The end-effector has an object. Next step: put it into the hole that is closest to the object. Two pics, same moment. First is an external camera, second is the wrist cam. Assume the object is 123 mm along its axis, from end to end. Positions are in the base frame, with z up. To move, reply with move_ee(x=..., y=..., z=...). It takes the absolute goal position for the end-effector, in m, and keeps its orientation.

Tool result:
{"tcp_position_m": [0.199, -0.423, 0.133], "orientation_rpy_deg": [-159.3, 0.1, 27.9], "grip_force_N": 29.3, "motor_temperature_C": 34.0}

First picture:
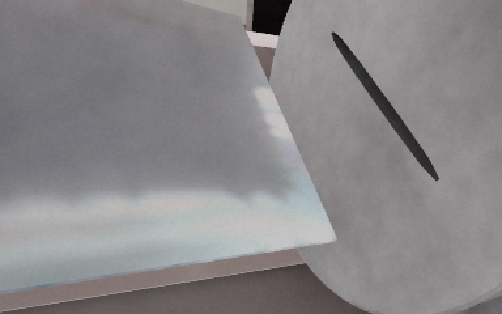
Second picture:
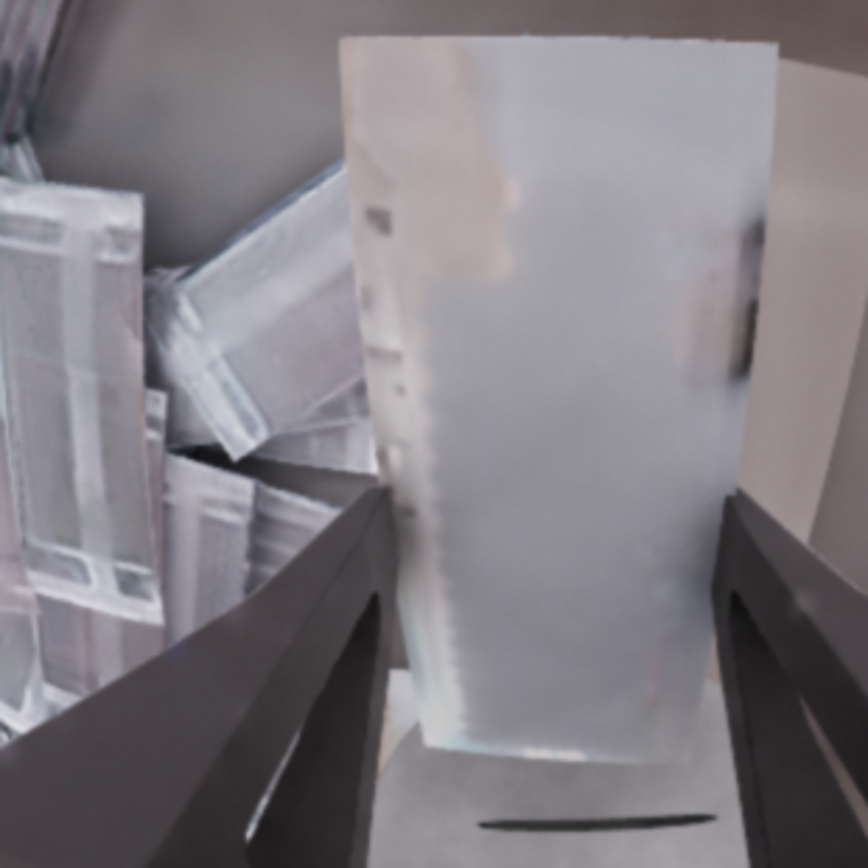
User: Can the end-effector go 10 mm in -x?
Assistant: move_ee(x=0.189, y=-0.423, z=0.133)
